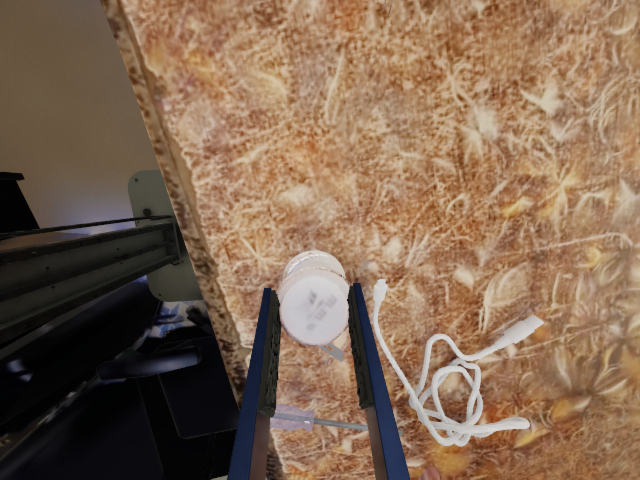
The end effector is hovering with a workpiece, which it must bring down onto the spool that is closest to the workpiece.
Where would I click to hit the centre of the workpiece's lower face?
[314, 306]
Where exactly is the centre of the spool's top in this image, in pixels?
[315, 306]
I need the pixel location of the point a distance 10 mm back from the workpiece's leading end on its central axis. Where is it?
[314, 312]
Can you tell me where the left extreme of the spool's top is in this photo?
[273, 309]
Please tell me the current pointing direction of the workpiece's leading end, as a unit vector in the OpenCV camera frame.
[-0.01, -0.02, 1.00]
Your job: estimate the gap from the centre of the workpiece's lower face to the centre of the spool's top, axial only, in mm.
5.0 mm
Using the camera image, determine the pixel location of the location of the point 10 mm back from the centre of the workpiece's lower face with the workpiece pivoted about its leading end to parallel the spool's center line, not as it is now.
[314, 315]
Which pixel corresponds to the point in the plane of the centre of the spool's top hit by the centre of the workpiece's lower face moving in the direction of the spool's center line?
[314, 302]
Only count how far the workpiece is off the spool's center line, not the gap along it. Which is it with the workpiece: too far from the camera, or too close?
Too close to the camera, 2.5 mm.
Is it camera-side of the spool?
Yes.
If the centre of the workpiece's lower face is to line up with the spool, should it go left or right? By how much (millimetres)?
Right, 0.7 mm
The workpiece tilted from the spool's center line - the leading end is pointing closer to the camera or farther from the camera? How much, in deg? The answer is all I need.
Farther, 10 degrees
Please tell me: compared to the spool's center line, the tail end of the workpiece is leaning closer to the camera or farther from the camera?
Closer
